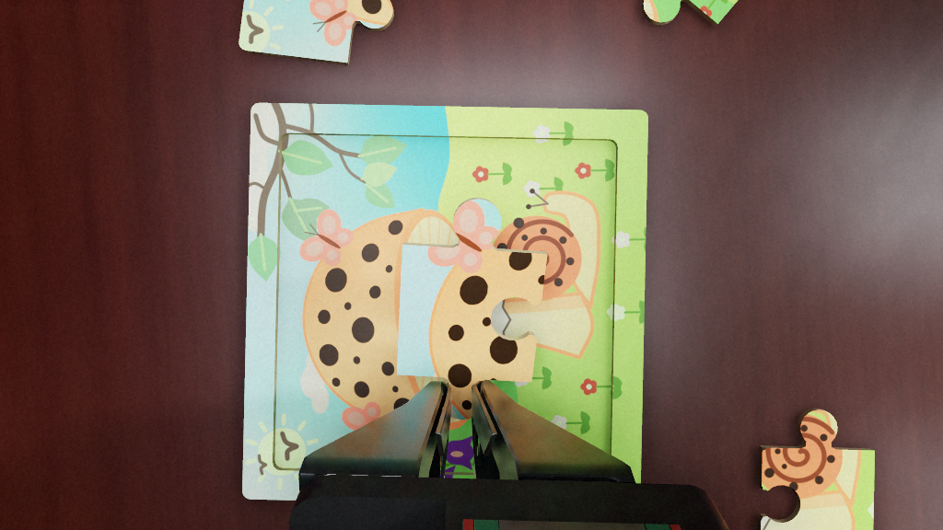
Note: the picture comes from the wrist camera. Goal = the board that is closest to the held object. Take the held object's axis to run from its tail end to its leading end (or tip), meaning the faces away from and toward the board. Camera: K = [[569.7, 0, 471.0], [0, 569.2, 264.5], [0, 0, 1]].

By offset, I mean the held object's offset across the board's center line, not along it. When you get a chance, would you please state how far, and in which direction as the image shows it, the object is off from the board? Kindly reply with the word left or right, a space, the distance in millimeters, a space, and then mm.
right 9.4 mm

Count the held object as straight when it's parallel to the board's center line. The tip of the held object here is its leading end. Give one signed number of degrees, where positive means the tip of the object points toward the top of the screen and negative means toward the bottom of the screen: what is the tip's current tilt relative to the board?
18

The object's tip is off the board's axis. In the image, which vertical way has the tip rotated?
Up

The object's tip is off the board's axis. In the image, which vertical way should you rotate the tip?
Down
